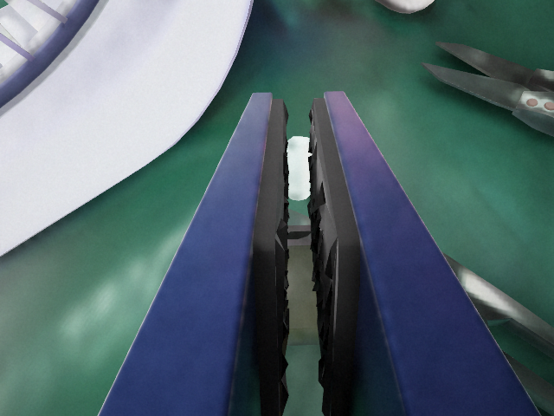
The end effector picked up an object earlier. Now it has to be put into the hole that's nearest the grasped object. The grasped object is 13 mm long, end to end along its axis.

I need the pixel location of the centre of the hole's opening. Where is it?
x=299, y=235

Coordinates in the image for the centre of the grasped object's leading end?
x=300, y=198

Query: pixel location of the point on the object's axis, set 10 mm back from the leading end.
x=299, y=152

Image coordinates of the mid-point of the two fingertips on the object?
x=298, y=160

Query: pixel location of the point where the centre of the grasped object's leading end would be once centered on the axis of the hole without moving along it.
x=299, y=195

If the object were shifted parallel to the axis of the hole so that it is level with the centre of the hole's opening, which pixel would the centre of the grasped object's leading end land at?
x=300, y=239

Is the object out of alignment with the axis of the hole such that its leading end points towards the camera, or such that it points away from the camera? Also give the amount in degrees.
1 degree away

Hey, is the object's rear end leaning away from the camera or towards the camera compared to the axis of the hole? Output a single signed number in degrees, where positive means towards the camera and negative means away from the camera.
1

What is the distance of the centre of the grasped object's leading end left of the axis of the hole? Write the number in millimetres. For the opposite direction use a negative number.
-0.2

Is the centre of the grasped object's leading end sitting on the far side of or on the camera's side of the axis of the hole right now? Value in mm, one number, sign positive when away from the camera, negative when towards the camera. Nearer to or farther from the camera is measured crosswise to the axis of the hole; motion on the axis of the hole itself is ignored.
-1.8

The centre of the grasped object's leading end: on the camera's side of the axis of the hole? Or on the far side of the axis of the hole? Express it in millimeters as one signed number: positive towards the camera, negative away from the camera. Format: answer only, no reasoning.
1.8
